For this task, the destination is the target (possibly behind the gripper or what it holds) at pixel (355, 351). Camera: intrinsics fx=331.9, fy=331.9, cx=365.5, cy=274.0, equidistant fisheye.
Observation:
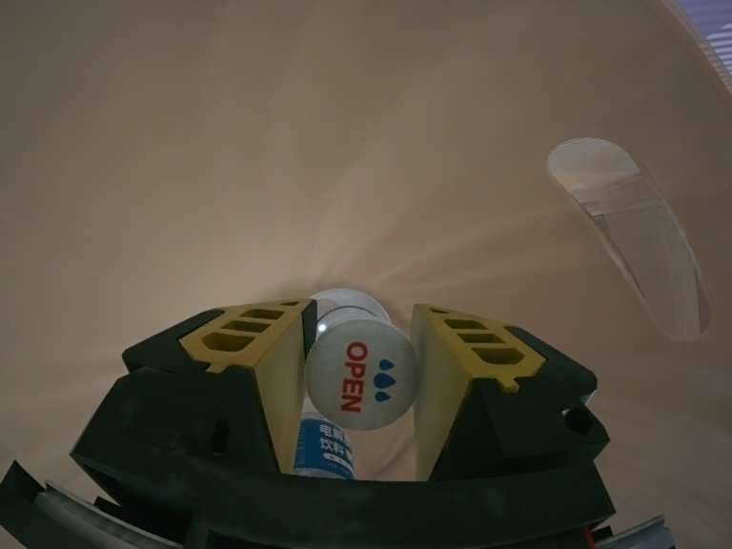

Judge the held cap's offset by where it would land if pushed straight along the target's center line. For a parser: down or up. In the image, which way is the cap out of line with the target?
down
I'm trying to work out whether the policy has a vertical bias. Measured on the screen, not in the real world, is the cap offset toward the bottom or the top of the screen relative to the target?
Bottom
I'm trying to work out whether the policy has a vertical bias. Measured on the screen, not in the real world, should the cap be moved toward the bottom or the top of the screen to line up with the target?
Top
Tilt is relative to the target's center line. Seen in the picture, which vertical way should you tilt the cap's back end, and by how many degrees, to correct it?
Up, 4°
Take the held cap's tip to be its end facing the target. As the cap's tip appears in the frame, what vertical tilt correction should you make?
Tip tilted down
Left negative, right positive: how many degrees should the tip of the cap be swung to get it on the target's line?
-11°
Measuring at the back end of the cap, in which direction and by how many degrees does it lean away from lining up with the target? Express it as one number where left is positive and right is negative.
+11°
